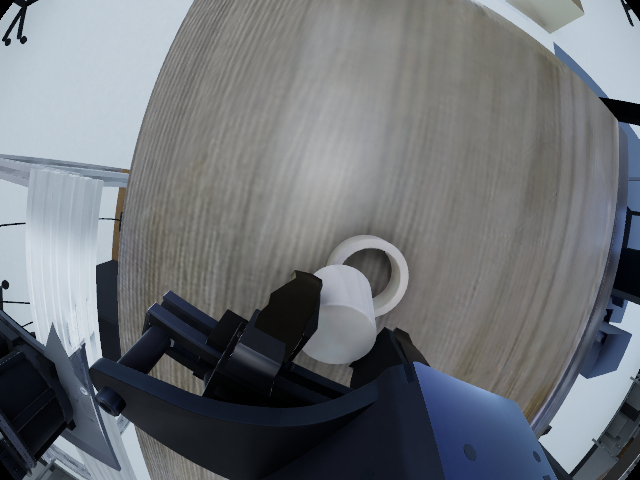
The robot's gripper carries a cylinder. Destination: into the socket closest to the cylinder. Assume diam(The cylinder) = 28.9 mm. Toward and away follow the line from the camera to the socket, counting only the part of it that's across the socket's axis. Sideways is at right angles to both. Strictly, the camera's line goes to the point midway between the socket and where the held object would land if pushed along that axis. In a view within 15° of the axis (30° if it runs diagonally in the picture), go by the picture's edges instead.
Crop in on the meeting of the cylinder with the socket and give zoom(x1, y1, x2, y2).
zoom(240, 180, 460, 400)
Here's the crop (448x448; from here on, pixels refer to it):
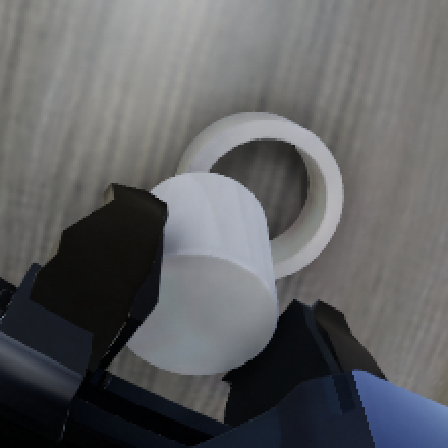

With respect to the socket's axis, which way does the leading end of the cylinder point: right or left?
Right

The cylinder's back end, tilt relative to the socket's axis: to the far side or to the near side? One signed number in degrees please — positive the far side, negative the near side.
5.7

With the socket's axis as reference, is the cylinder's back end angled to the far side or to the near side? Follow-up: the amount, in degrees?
5.7 degrees to the far side

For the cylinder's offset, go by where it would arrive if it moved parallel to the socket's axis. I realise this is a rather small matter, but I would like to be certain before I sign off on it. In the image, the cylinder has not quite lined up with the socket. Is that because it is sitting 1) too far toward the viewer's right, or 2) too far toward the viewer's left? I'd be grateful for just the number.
2

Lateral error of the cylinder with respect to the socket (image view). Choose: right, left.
Left

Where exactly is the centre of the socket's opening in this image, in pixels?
(264, 205)

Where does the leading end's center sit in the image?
(200, 231)

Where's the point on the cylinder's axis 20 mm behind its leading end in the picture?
(197, 285)

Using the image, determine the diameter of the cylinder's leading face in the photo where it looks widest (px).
131

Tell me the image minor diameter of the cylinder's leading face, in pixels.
112

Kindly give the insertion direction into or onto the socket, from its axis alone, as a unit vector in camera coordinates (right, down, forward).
[-0.06, -0.14, 0.99]

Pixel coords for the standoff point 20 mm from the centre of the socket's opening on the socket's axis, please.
(287, 233)

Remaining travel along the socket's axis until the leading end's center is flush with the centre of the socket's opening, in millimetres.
9.0 mm

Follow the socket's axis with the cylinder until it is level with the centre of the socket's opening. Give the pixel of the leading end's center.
(196, 218)

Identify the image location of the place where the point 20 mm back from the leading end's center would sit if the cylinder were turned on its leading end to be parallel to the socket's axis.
(214, 267)

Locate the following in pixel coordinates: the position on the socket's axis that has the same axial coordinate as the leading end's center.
(273, 216)

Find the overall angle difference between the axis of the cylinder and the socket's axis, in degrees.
14.4
